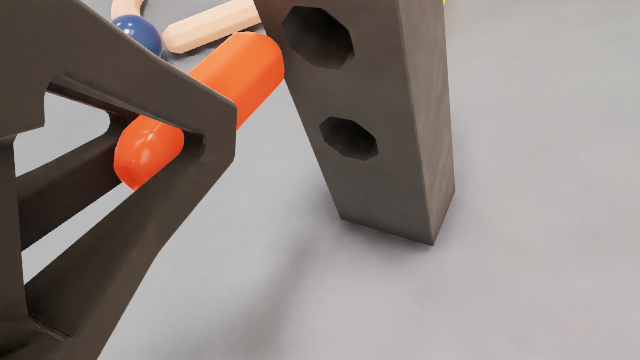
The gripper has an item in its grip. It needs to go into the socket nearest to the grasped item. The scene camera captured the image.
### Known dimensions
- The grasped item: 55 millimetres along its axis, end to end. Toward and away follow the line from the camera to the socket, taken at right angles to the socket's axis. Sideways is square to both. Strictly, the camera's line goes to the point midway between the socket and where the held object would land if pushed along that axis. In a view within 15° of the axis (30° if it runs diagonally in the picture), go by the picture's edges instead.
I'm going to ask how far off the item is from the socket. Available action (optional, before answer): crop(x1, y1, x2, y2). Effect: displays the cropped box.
crop(100, 0, 450, 350)
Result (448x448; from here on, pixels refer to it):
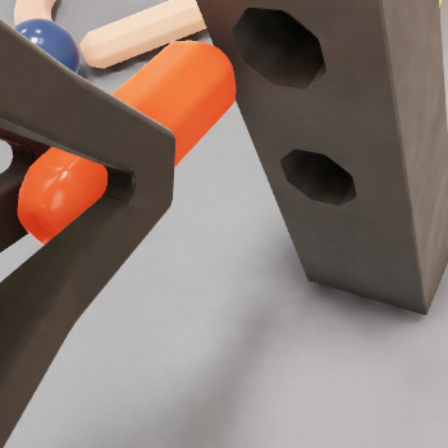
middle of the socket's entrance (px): (278, 50)
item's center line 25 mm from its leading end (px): (145, 131)
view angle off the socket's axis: 50°
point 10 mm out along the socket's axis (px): (257, 82)
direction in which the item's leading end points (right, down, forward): [0.46, -0.66, 0.60]
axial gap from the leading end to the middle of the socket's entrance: 6.9 mm
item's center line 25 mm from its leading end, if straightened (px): (152, 149)
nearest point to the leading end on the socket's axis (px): (264, 71)
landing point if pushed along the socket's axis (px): (227, 45)
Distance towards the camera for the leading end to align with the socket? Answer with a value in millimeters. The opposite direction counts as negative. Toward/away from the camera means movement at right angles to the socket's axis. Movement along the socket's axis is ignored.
9.2
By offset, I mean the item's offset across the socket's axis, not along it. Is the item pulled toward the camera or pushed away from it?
pushed
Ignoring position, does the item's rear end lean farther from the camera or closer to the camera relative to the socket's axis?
closer
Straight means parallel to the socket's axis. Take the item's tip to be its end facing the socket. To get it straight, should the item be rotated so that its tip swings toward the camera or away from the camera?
Toward the camera
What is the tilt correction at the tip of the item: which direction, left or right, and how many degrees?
Left, 7°
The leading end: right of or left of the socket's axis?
left
